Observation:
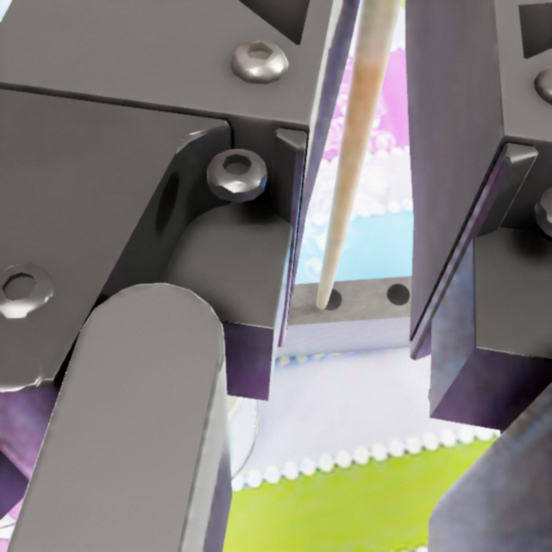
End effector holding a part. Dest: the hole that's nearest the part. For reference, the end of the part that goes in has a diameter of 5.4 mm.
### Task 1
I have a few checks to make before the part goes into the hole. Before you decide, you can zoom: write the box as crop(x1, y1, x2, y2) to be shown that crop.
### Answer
crop(270, 250, 370, 350)
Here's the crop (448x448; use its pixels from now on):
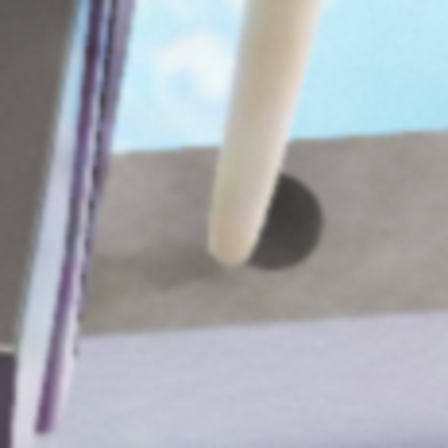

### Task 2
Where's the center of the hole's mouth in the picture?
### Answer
[270, 220]

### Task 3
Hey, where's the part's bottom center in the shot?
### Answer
[229, 250]

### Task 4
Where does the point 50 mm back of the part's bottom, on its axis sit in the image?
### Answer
[258, 93]

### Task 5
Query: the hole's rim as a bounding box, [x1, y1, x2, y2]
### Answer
[218, 172, 323, 270]

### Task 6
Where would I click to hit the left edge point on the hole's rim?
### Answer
[219, 208]

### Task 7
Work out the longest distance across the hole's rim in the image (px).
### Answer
106 px

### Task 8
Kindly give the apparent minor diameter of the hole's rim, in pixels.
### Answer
97 px

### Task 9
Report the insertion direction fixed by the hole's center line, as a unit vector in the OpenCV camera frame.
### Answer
[-0.01, 0.40, 0.92]

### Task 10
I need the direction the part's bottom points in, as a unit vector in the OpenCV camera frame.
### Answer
[0.02, 0.30, 0.95]

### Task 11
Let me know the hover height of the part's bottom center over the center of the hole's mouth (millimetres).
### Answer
1.5 mm

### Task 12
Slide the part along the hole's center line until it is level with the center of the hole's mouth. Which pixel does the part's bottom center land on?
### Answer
[228, 255]

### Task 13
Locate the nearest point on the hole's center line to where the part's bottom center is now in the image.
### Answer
[272, 215]

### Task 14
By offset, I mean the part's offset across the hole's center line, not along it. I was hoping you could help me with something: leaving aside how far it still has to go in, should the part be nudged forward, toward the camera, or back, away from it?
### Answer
back

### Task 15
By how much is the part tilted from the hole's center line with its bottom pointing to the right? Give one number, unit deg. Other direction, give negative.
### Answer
0

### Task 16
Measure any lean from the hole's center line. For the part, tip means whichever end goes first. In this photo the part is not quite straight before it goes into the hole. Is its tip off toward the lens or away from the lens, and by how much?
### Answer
Away from the lens, 6°

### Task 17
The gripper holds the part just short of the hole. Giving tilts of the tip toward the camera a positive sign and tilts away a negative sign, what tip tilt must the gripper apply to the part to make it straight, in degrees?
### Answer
+6°
